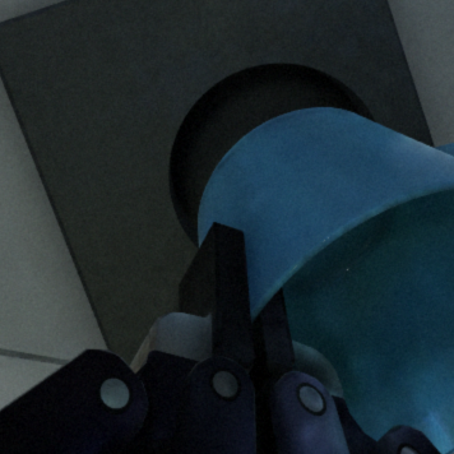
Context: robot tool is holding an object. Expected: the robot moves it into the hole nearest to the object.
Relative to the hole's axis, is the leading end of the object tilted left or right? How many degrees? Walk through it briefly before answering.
Leading end at (296, 197)
50 mm back along its center line: (377, 310)
If it were straight, that would be at (333, 254)
The difference has a component of 49.3 px right
At about 3.91 px/mm, that's 49.3 / 3.91 = 12.6 mm
Its rear end leans asin(12.6 / 50) = 15° that way, so its leading end points left
Answer: 15° left
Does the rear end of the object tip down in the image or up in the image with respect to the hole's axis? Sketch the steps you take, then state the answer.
Leading end at (296, 197)
50 mm back along its center line: (377, 310)
If it were straight, that would be at (333, 254)
The difference has a component of 67.3 px down in the image
At about 3.91 px/mm, that's 67.3 / 3.91 = 17.2 mm
Its rear end leans asin(17.2 / 50) = 20° that way, so its leading end points up in the image
Answer: down
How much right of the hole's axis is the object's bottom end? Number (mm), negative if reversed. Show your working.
Leading end at (296, 197), hole at (280, 172)
Gap along the axis ≈ 19.5 mm
Pushed straight in, it lands at (286, 182)
Its miss has a component of 6.7 px right
Scale that way ≈ 2.8 px/mm
Offset = 6.7 / 2.8 = 2.4 mm
Answer: 2.4
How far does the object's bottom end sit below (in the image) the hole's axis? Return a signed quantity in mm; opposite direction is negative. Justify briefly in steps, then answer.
Leading end at (296, 197), hole at (280, 172)
Gap along the axis ≈ 19.5 mm
Pushed straight in, it lands at (286, 182)
Its miss has a component of 9.7 px down in the image
Scale that way ≈ 2.79 px/mm
Offset = 9.7 / 2.79 = 3.5 mm
Answer: 3.5
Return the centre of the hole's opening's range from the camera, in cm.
22.4 cm
